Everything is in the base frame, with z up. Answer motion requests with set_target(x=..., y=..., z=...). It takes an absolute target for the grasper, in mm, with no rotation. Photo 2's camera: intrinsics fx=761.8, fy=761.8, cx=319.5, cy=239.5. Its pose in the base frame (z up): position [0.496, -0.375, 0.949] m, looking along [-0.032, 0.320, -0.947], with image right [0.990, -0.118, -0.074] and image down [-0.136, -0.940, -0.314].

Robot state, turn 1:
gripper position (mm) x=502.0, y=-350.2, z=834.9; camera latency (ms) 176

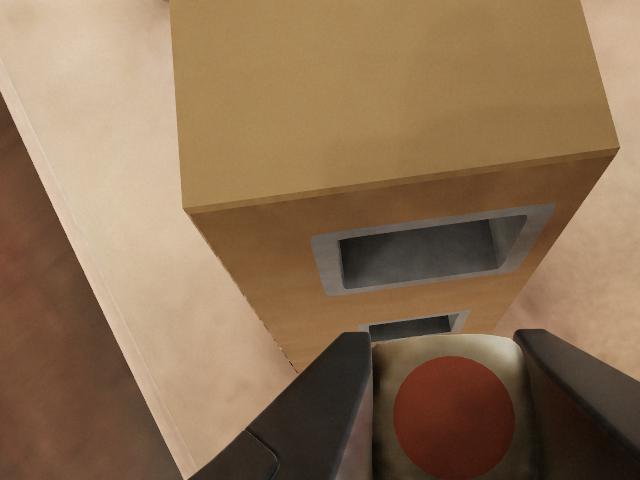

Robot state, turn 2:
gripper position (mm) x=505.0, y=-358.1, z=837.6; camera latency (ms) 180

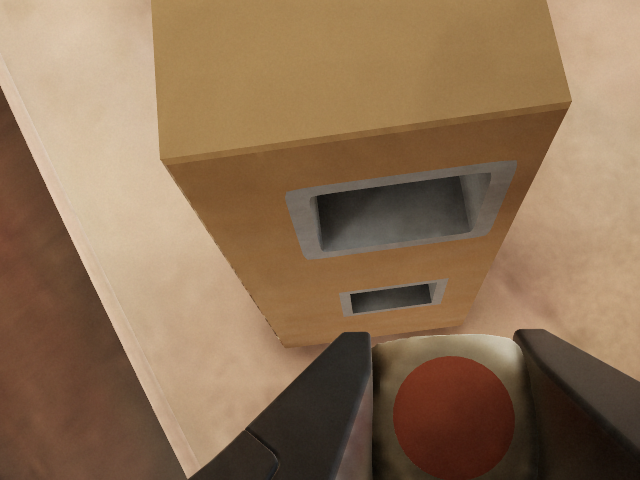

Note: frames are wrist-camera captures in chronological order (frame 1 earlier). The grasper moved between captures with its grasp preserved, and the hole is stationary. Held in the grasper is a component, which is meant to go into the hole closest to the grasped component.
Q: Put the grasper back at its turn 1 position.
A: set_target(x=502.0, y=-350.2, z=834.9)
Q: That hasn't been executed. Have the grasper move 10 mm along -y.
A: set_target(x=505.0, y=-368.1, z=837.6)
